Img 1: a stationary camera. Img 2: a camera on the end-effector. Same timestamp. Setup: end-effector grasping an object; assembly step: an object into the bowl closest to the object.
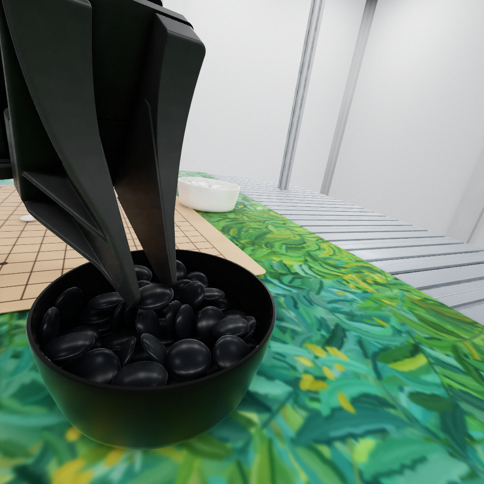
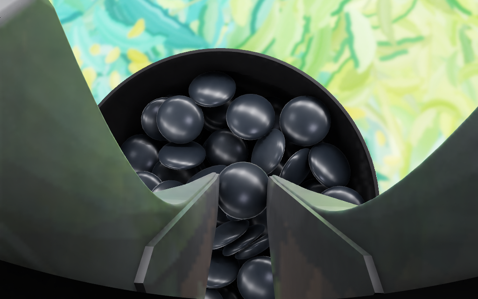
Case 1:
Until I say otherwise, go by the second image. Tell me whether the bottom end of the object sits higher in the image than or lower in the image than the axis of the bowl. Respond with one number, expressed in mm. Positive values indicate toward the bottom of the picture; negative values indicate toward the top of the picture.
-4

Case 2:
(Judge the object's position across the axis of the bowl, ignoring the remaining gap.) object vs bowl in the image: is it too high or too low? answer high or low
high

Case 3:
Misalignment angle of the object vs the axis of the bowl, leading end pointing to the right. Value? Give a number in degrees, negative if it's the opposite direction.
-8

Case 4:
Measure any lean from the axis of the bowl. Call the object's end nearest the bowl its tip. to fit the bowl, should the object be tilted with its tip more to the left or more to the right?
right

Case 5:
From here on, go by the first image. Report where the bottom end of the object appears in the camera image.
(153, 298)

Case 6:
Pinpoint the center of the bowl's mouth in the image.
(167, 292)

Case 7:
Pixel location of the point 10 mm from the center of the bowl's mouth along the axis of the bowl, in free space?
(167, 277)

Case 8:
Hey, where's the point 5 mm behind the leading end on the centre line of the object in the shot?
(151, 290)

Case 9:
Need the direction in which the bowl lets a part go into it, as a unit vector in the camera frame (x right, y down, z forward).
[-0.13, 0.93, 0.35]

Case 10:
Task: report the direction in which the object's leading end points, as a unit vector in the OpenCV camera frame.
[0.00, 0.90, 0.43]

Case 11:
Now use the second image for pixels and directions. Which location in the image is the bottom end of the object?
(242, 190)

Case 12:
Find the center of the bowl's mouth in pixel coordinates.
(212, 200)

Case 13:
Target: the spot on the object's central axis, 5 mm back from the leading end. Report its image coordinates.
(243, 190)

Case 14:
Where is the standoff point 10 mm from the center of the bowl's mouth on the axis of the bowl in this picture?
(208, 199)

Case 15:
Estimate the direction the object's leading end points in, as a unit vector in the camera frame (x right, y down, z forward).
[-0.06, 0.11, 0.99]

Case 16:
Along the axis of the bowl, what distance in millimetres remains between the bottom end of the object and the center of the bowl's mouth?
3 mm

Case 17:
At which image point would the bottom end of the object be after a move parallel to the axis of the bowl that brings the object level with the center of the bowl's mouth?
(243, 190)

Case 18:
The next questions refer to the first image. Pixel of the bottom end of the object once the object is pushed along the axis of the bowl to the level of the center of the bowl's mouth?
(153, 303)

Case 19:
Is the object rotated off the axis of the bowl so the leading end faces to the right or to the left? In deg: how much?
right, 9 degrees
